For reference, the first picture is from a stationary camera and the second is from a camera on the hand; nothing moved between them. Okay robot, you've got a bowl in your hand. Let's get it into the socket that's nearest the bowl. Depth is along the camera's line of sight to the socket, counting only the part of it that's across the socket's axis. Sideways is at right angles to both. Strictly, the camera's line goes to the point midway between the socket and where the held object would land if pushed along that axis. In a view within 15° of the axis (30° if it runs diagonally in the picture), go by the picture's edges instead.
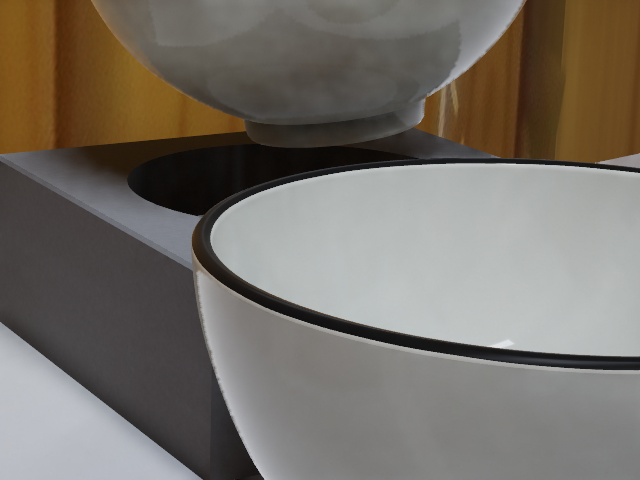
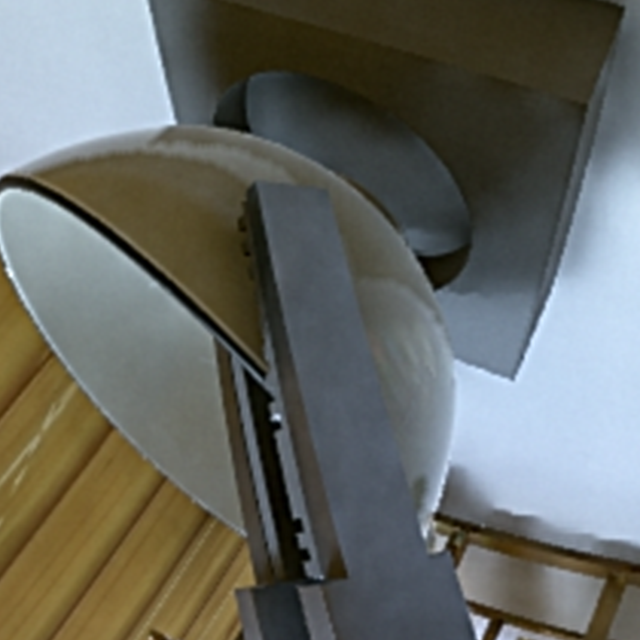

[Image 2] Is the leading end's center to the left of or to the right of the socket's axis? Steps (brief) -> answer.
Leading end at (345, 234), socket at (332, 196)
Gap along the axis ≈ 11.5 mm
Pushed straight in, it lands at (366, 204)
Its miss has a component of 31.7 px to the right
Scale that way ≈ 3.82 px/mm
Offset = 31.7 / 3.82 = 8.3 mm
Answer: right
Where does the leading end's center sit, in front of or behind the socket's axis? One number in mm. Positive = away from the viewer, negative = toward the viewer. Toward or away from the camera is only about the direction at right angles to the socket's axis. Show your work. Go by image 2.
Image 2: leading end at (345, 234), socket at (332, 196)
Image 1: leading end at (336, 127), socket at (301, 181)
Let g be the gap along the axis, d the offset away from image 2's camera, and s the offset to the right in image 2
s ≈ 8.3 mm
In image 2 it looks 5.9 mm out along the axis: 0.82 g + 0.57 d - 0.02 s = 5.9
In image 1 it looks 12.8 mm out along the axis: 0.97 g - 0.24 d + 0.03 s = 12.8
Solving: g = 11.5 mm, d = -5.9 mm
Answer: -5.9
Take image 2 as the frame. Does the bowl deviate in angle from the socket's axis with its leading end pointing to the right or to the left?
right
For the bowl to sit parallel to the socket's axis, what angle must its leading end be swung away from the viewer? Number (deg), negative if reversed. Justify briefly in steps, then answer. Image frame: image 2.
If it were straight, the bowl would be seen about 57° from end-on
It's seen about 56° from end-on
Its tail end leans 57 - 56 = 1° toward the viewer, so its leading end points away from the viewer
Answer: -1
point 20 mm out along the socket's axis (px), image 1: (304, 95)
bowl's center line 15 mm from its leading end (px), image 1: (329, 63)
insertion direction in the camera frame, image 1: [-0.03, 0.96, 0.27]
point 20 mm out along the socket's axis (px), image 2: (293, 248)
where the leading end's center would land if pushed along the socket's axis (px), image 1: (334, 175)
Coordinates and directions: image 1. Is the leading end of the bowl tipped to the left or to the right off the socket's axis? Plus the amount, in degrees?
8 deg right
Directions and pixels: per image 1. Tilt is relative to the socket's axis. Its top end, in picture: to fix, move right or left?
right
